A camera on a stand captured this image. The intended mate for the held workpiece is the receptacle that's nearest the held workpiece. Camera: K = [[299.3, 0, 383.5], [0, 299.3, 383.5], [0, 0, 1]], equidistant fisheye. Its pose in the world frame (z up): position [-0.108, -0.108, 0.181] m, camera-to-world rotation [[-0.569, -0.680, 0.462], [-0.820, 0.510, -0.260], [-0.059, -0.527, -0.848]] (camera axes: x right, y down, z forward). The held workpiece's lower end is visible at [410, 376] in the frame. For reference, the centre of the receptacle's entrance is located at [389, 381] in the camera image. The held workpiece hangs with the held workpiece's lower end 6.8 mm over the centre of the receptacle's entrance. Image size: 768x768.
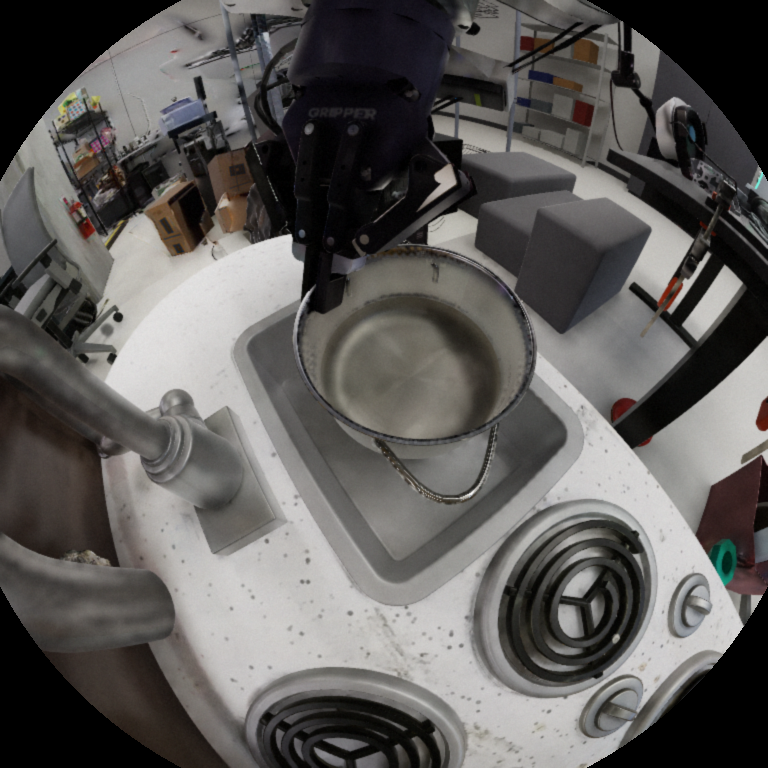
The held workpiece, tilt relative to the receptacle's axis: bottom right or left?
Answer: Left
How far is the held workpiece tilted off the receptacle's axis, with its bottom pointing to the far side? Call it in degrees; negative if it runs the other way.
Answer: 6.0
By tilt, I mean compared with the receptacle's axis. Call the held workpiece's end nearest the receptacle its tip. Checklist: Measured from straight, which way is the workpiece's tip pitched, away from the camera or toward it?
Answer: The tip is pitched 6.0° away from the camera.
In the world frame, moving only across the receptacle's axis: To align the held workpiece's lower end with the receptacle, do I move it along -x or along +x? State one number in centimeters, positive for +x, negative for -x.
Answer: 0.8
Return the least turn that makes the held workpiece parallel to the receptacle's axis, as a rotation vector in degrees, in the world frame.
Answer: [1, 6, 0]
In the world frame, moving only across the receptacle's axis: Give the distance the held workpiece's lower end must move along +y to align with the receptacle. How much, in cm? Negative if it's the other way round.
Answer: 1.2
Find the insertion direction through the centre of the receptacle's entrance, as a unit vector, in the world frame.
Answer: [0.00, 0.00, -1.00]
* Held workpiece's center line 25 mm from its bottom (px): [412, 357]
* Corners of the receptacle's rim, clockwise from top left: [242, 341], [388, 265], [573, 433], [390, 591]
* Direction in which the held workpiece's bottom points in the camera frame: [0.02, 0.44, 0.90]
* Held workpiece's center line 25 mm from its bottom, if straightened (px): [410, 354]
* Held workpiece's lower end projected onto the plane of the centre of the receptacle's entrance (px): [409, 381]
